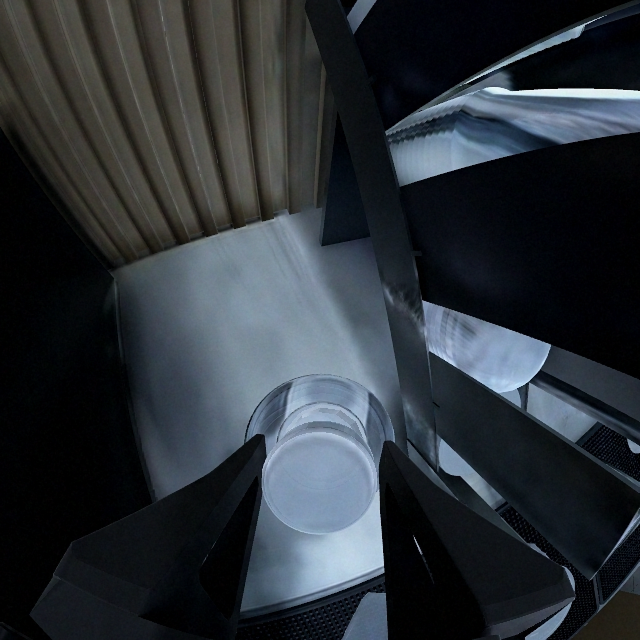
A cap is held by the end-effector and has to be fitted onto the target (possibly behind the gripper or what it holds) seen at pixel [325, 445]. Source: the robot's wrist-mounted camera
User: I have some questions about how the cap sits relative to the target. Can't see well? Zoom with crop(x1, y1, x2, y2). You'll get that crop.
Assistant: crop(240, 320, 490, 570)
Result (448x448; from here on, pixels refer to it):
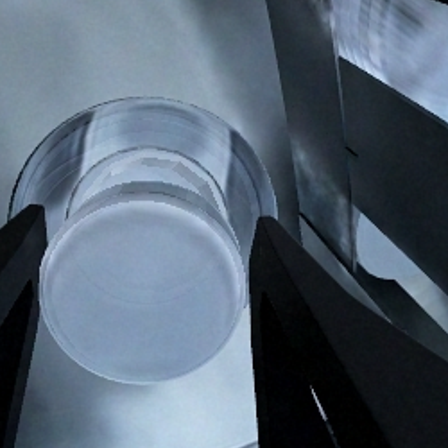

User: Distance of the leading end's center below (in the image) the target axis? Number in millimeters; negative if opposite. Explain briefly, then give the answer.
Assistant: Leading end at (146, 273), target at (153, 224)
Gap along the axis ≈ 10.4 mm
Pushed straight on, it lands at (143, 270)
Its miss has a component of 45.7 px toward the bottom of the picture
Scale that way ≈ 4.07 px/mm
Offset = 45.7 / 4.07 = 11.2 mm
So: 11.2

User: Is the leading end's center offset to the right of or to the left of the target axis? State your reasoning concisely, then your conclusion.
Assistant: Leading end at (146, 273), target at (153, 224)
Gap along the axis ≈ 10.4 mm
Pushed straight on, it lands at (143, 270)
Its miss has a component of 10.2 px left
Scale that way ≈ 4.19 px/mm
Offset = 10.2 / 4.19 = 2.4 mm
So: Left

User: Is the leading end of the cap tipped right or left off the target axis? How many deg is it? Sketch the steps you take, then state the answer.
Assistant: Leading end at (146, 273)
20 mm back along its center line: (147, 294)
If it were straight, that would be at (153, 281)
The difference has a component of 6.2 px left
At about 5.37 px/mm, that's 6.2 / 5.37 = 1.2 mm
Its rear end leans asin(1.2 / 20) = 3° that way, so its leading end points right
So: 3° right

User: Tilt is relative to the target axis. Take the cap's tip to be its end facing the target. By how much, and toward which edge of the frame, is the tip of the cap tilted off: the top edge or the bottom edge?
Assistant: 7° toward the top edge
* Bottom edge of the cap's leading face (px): (146, 361)
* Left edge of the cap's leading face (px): (49, 270)
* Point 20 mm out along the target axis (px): (161, 223)
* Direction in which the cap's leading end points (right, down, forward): [0.00, 0.27, 0.96]
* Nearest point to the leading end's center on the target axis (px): (157, 224)
